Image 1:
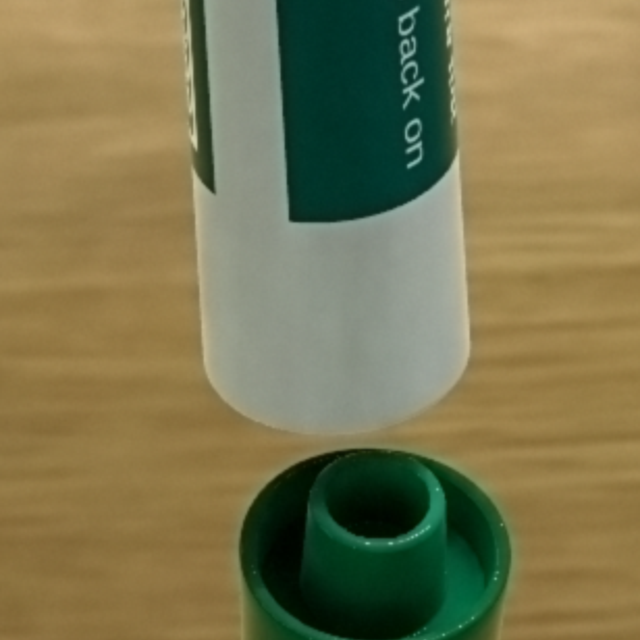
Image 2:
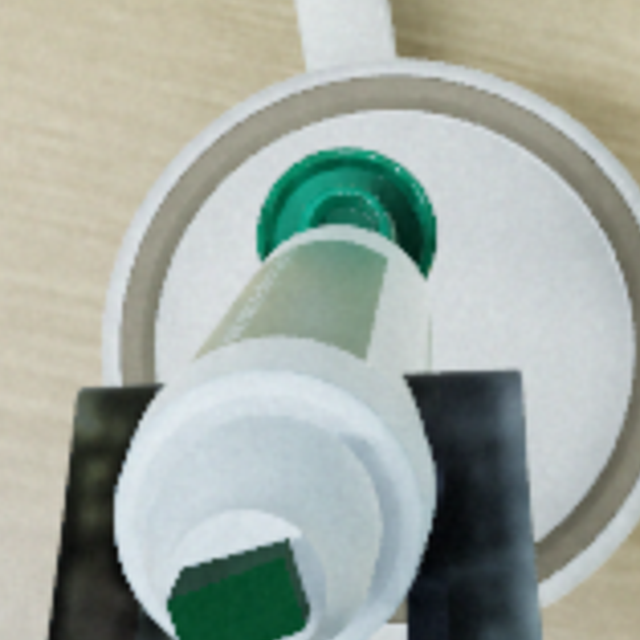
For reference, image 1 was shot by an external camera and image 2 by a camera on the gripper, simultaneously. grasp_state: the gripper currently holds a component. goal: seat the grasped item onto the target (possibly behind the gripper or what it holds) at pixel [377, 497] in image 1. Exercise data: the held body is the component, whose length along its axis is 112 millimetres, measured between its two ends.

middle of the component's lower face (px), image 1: [337, 358]
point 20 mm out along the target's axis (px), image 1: [387, 296]
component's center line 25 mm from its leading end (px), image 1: [318, 57]
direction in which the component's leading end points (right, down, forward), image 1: [0.02, 0.83, 0.56]
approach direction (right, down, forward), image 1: [-0.06, 0.71, 0.70]
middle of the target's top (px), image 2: [344, 229]
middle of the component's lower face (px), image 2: [338, 317]
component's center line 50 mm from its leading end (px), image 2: [312, 397]
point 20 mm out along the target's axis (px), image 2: [334, 199]
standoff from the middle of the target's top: 4.3 mm
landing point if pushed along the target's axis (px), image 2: [340, 321]
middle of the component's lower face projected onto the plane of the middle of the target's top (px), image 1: [335, 400]
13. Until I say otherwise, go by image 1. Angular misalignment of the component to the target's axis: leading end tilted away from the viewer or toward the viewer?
toward
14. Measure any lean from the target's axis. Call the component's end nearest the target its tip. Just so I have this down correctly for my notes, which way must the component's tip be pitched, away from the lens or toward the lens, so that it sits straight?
Away
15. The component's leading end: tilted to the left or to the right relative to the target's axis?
right
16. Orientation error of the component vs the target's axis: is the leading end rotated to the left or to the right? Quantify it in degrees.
right, 5°
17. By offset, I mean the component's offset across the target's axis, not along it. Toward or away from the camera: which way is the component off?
Away from the camera
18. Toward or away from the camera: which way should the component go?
Toward the camera
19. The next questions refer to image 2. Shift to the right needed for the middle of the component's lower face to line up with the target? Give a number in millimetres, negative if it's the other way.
0.4
